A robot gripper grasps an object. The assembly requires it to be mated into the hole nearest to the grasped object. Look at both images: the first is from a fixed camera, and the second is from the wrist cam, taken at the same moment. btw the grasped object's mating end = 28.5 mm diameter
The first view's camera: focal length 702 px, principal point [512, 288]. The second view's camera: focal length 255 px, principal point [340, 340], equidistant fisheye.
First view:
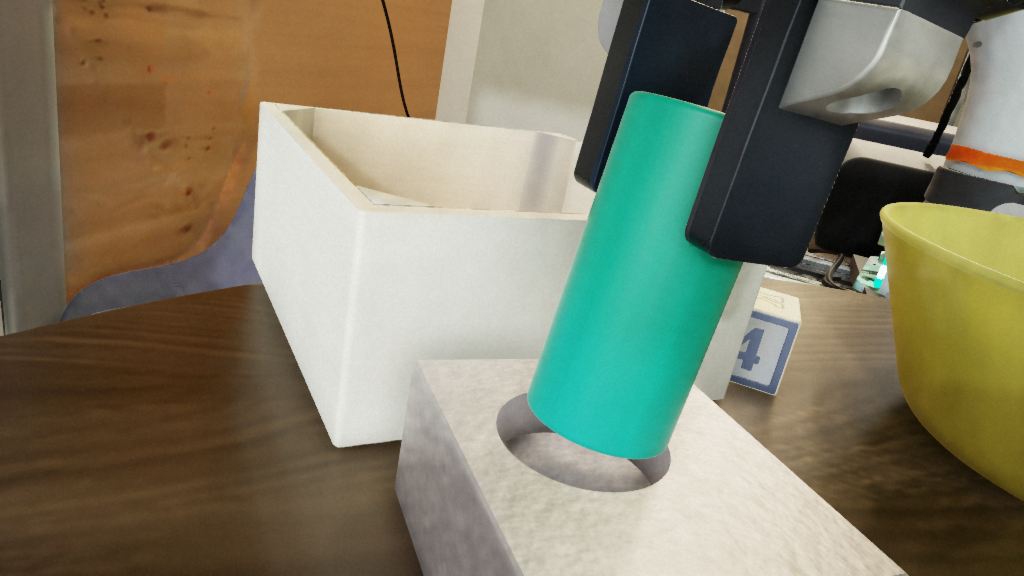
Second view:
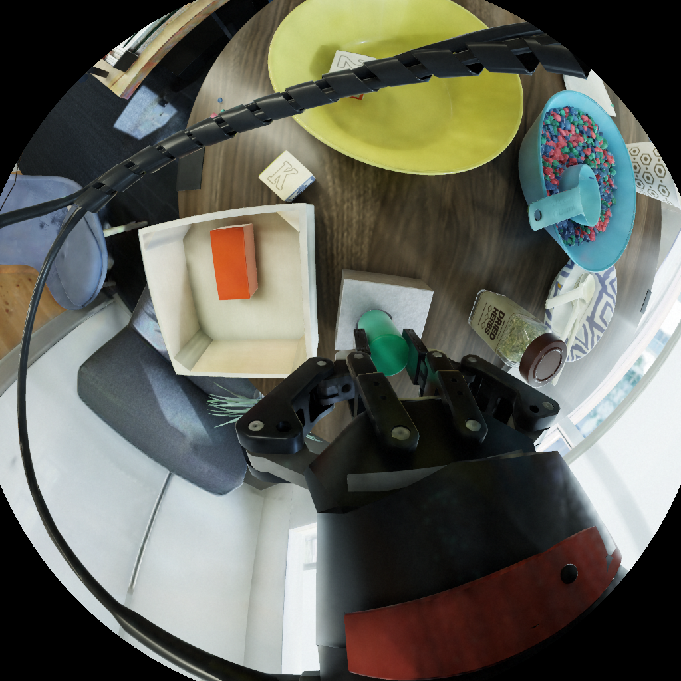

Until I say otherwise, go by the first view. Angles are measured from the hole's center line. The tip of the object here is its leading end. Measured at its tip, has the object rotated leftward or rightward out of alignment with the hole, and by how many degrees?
Leftward, 5°
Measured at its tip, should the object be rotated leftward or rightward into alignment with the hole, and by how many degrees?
Rightward, 5°
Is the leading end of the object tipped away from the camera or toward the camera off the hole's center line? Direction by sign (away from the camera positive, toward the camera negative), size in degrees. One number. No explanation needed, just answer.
-7
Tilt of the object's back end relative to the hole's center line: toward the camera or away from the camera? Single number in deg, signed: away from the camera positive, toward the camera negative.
7
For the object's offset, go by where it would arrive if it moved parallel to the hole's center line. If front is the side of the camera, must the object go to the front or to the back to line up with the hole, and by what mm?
To the front, 2.4 mm.
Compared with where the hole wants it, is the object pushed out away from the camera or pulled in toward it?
Pushed out
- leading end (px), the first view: [595, 420]
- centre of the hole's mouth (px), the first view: [583, 435]
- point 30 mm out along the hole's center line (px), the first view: [620, 291]
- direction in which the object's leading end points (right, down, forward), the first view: [-0.29, 0.92, 0.25]
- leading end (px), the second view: [375, 326]
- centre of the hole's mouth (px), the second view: [375, 327]
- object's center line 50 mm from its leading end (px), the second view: [384, 349]
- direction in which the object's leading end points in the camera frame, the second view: [0.01, -0.36, 0.93]
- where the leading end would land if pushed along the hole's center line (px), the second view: [374, 324]
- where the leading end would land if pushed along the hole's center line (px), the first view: [592, 431]
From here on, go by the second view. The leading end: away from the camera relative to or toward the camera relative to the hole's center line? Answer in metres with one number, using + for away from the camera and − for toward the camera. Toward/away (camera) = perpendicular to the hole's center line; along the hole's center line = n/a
-0.0029
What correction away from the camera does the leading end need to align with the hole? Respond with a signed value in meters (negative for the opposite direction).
0.0029
